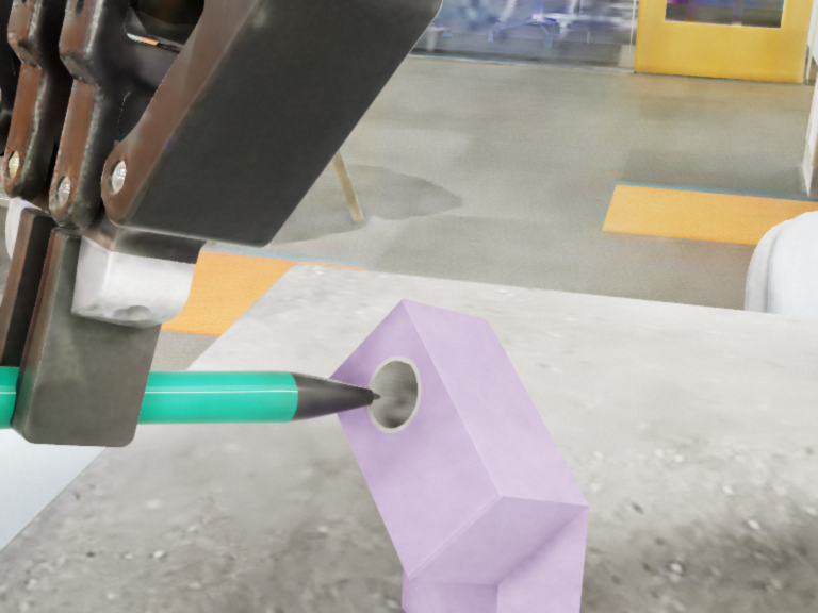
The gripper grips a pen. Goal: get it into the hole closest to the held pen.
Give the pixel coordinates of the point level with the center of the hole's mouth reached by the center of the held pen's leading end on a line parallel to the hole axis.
(385, 397)

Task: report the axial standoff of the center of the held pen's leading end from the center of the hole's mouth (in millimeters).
1.7

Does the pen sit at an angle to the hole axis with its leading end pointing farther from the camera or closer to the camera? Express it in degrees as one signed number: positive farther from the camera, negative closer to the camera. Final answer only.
-6.8

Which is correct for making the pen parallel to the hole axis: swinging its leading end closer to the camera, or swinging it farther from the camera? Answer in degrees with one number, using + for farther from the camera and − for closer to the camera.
6.8

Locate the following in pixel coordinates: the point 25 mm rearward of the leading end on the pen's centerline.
(280, 396)

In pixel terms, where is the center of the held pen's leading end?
(379, 396)

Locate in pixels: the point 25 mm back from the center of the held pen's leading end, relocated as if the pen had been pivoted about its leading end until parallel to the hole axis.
(291, 381)

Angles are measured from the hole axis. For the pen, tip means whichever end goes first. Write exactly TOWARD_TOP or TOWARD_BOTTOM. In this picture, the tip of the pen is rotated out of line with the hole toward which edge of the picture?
TOWARD_TOP

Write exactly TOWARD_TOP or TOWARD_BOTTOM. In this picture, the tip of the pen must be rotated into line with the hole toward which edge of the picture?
TOWARD_BOTTOM

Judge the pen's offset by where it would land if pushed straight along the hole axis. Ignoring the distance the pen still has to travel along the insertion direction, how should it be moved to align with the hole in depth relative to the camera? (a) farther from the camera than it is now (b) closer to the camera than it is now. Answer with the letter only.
b

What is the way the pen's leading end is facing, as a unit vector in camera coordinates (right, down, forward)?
[0.80, 0.04, 0.60]

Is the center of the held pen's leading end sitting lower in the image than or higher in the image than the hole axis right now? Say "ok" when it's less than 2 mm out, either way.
ok

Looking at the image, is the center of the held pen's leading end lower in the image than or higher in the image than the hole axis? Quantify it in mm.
1.2 mm lower

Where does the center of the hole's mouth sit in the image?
(393, 393)
